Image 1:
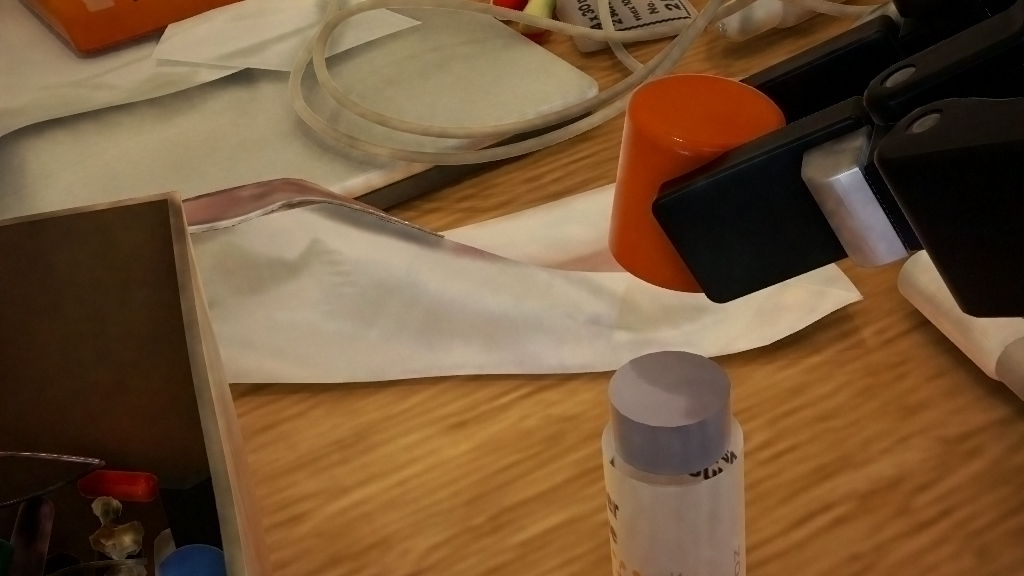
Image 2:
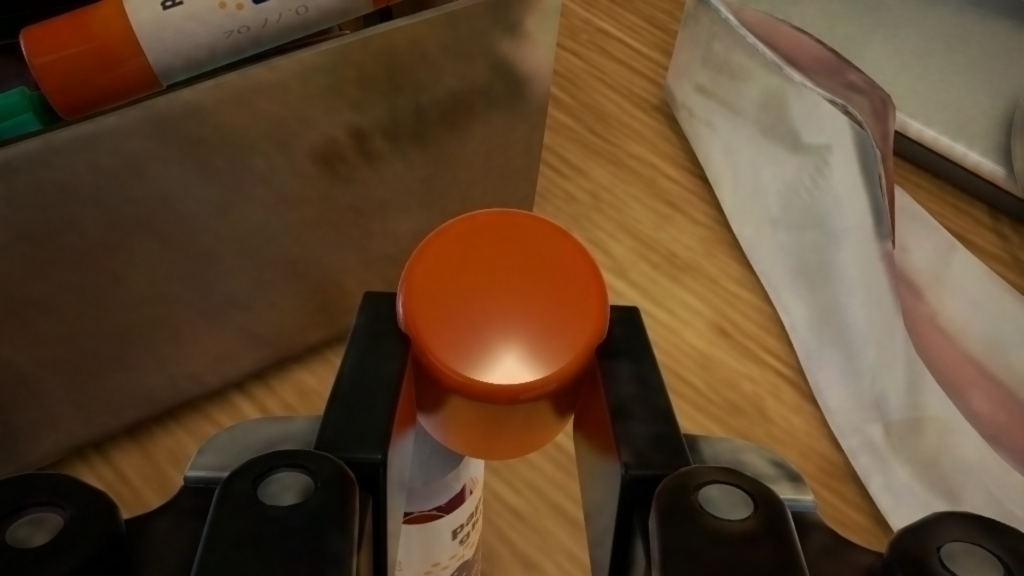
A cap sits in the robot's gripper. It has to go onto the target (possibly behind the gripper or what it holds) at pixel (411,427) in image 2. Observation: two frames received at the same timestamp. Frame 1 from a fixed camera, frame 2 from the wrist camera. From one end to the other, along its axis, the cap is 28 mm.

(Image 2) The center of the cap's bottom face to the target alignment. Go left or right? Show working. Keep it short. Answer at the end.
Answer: Leading end at (494, 373), target at (411, 427)
Gap along the axis ≈ 20.1 mm
Pushed straight on, it lands at (490, 432)
Its miss has a component of 79.0 px right
Scale that way ≈ 5.94 px/mm
Offset = 79.0 / 5.94 = 13.3 mm
Answer: Left

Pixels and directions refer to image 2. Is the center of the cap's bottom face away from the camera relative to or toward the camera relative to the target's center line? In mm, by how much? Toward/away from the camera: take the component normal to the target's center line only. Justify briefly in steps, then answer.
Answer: Image 2: leading end at (494, 373), target at (411, 427)
Image 1: leading end at (683, 249), target at (669, 387)
Let g be the gap along the axis, d the offset away from image 2's camera, and s the offset to the right in image 2
s ≈ 13.3 mm
In image 2 it looks 6.4 mm out along the axis: 0.44 g + 0.89 d - 0.09 s = 6.4
In image 1 it looks 23.8 mm out along the axis: 0.79 g + 0.11 d + 0.61 s = 23.8
Solving: g = 20.0 mm, d = -1.4 mm
Answer: 1.4 mm toward

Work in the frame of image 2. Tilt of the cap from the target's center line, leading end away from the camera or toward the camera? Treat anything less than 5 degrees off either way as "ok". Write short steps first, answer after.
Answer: If it were straight, the cap would be seen about 29° from end-on
It's seen about 19° from end-on
Its top leans 29 - 19 = 10° toward the camera, so its leading end points away from the camera
Answer: Away
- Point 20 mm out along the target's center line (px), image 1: (664, 292)
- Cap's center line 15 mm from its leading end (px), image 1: (696, 175)
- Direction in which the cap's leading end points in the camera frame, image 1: [-0.08, 0.81, 0.59]
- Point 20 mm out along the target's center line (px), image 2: (404, 368)
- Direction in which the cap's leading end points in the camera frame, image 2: [-0.07, 0.42, 0.91]
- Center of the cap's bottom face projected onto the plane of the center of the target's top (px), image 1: (687, 342)

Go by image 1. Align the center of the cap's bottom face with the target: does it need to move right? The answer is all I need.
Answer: No
